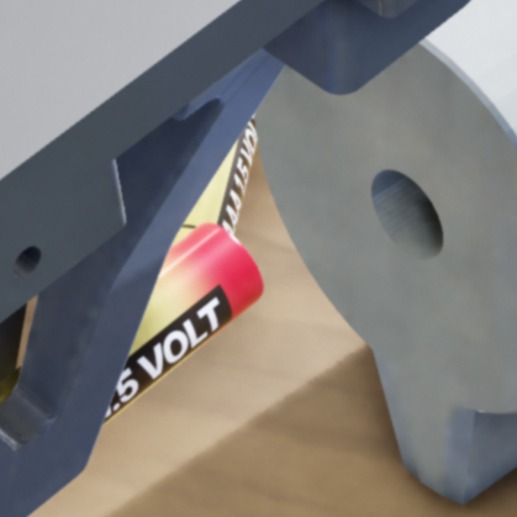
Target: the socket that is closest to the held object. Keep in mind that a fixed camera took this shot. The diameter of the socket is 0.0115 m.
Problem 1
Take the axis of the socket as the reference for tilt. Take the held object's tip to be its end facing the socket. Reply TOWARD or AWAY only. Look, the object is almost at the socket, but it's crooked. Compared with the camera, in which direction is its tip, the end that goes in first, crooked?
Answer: TOWARD
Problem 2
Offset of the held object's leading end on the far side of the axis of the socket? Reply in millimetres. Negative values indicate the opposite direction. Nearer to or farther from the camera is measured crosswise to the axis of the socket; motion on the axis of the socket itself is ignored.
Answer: -5.3
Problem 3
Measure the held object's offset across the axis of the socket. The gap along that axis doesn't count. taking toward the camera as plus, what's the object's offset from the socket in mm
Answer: +5.3 mm
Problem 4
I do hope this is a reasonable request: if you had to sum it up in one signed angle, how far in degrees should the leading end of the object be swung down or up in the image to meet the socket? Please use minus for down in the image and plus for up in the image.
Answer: -6°
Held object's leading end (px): (232, 259)
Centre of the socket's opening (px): (407, 215)
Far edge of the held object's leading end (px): (216, 269)
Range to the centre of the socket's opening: 34.9 cm
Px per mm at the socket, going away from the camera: 4.7
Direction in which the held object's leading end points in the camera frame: [0.71, -0.59, 0.39]
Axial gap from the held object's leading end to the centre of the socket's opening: 24.8 mm
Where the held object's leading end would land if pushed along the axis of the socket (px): (398, 154)
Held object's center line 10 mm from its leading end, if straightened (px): (162, 303)
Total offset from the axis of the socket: 8.2 mm
